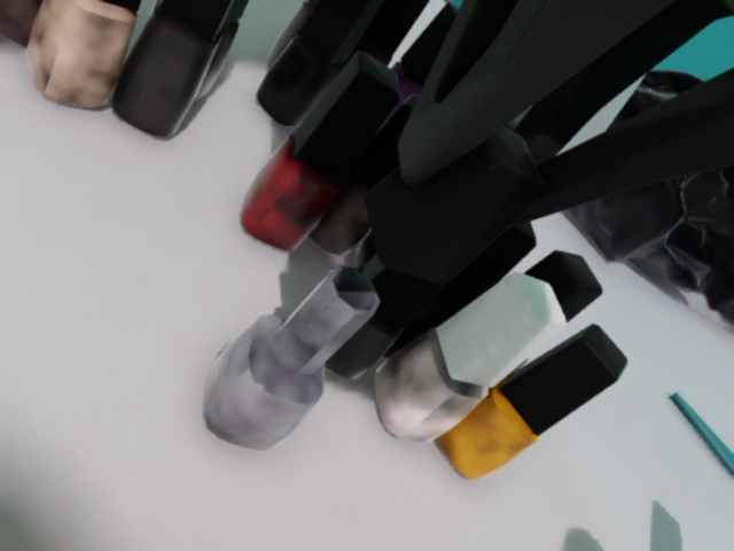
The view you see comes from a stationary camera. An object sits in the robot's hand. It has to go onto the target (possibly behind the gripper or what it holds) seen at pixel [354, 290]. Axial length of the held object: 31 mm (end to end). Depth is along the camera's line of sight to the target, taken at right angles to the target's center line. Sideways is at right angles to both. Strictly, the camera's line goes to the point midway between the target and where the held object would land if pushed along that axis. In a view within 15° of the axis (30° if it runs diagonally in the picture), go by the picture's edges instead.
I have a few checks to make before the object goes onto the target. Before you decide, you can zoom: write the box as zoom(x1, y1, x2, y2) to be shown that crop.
zoom(240, 70, 580, 410)
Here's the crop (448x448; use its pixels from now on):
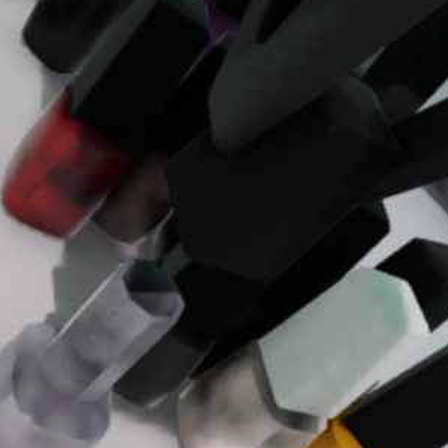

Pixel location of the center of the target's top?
(150, 290)

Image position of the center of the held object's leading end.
(217, 223)

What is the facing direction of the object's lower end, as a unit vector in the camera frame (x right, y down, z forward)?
[-0.61, 0.52, 0.59]

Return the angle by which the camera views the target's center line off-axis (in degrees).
53

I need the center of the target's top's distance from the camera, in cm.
14.7 cm

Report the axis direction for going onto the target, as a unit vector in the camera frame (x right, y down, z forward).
[-0.56, 0.59, 0.58]

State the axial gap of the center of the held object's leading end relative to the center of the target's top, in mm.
20.0

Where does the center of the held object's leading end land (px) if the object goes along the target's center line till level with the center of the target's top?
(151, 292)

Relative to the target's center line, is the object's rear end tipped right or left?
Right

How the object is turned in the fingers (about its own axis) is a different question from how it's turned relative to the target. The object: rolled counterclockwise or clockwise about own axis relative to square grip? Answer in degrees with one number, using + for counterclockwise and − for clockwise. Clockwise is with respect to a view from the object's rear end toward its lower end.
15
